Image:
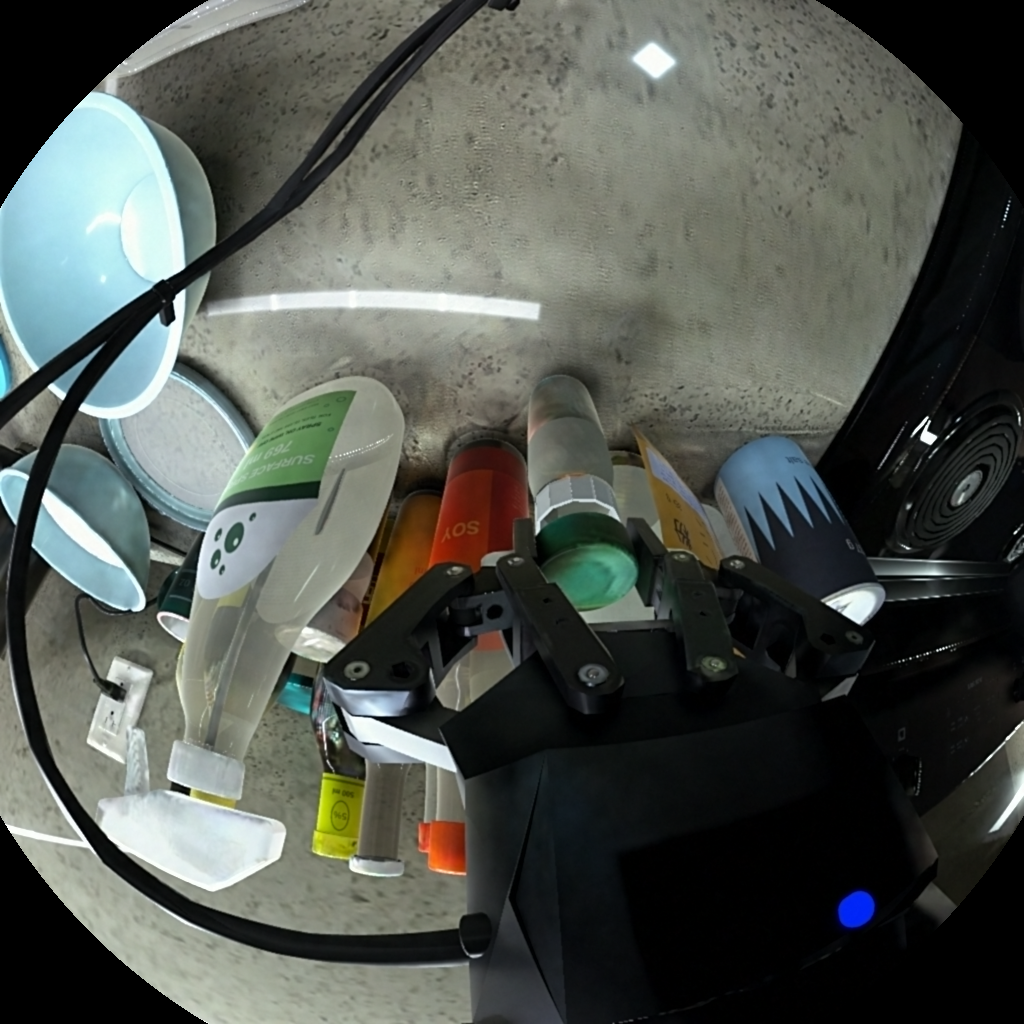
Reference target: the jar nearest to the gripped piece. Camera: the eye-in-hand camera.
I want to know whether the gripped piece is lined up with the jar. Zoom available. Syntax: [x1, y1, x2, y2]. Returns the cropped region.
[470, 440, 650, 620]
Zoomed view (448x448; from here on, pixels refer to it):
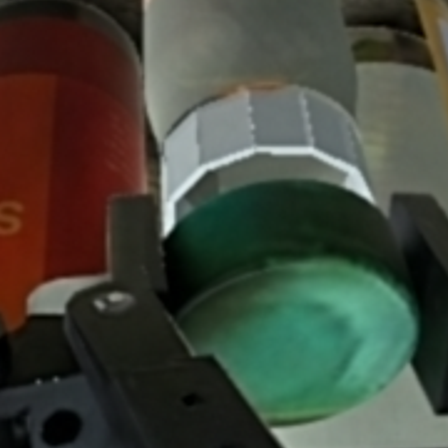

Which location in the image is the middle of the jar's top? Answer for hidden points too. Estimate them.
(269, 220)

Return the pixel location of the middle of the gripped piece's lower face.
(274, 272)

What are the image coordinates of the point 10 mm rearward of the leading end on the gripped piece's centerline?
(282, 317)

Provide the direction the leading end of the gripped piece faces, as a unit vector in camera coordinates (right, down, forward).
[-0.01, -0.65, 0.76]

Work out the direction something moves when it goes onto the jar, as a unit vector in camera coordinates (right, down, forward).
[0.01, -0.73, 0.68]

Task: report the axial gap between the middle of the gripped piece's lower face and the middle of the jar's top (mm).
11.6

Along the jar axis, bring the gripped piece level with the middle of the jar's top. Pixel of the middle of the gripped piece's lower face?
(267, 219)

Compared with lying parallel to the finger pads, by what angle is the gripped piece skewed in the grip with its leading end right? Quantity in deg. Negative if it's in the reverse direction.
0

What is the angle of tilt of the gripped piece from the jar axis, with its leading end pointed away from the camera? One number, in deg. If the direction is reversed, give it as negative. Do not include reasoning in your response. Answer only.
6

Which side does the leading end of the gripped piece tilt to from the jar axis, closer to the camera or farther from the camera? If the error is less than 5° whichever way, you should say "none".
Farther

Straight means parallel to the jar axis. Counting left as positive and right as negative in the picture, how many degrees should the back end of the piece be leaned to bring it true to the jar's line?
2°

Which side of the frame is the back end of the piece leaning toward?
Right
